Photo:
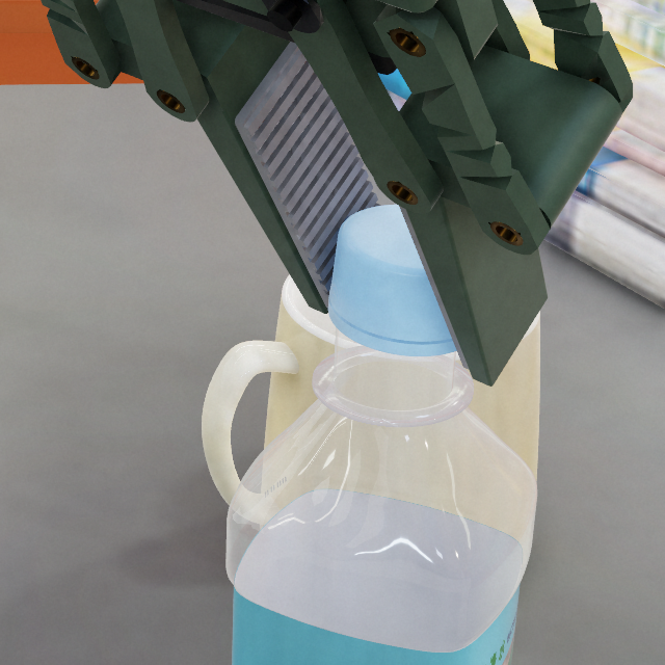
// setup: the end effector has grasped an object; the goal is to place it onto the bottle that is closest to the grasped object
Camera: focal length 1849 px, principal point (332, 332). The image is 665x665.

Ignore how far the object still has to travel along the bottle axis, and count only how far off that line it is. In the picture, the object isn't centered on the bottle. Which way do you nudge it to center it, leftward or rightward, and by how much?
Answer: Leftward, 1.4 mm
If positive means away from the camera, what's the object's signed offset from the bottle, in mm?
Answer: +1.3 mm
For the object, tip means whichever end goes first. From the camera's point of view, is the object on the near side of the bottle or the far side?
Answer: The far side.
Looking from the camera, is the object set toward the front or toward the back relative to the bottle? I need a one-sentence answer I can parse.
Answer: It is set toward the back.
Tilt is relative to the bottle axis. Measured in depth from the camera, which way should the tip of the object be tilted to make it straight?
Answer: Toward the camera
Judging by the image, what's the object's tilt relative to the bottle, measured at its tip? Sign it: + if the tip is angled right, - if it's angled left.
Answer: -4°
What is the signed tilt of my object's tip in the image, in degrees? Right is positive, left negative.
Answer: -4°
